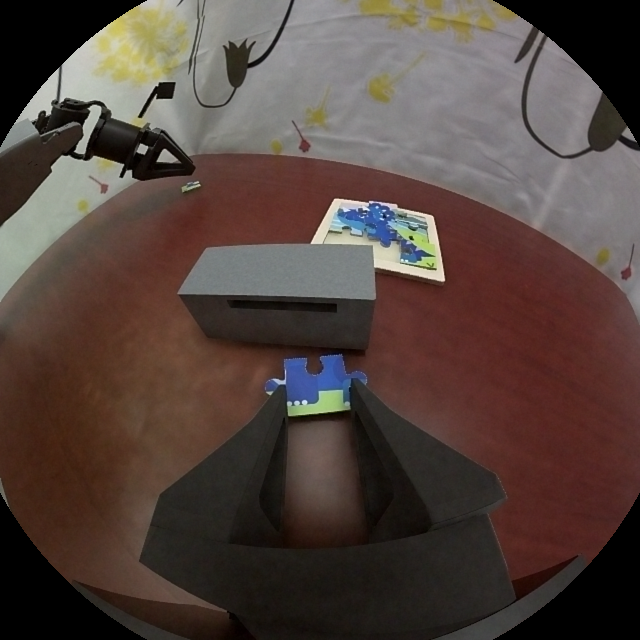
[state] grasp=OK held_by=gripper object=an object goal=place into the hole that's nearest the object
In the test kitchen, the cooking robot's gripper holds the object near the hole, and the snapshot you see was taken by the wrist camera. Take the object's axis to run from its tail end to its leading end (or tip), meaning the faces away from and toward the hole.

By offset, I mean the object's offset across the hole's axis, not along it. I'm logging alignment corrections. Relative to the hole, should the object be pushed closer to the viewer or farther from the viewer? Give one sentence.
It should be pushed closer to the viewer.
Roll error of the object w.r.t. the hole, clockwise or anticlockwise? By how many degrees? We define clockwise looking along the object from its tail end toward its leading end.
clockwise, 7°
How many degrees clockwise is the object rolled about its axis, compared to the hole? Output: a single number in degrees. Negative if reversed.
7
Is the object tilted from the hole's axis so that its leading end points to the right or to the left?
left
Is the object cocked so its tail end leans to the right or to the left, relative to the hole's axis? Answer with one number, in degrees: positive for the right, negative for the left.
14
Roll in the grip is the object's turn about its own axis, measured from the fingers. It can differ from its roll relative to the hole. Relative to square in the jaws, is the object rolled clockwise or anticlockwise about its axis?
clockwise
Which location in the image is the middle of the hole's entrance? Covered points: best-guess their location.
[279, 305]
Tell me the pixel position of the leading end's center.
[313, 358]
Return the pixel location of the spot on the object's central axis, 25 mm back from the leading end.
[319, 405]
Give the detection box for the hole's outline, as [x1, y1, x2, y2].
[226, 299, 337, 312]
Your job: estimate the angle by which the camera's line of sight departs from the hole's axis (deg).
51°
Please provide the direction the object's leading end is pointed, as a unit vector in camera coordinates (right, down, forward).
[-0.13, -0.79, 0.60]
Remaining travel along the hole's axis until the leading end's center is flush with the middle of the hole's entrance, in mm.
11 mm
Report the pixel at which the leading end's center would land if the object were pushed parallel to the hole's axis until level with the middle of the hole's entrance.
[316, 339]
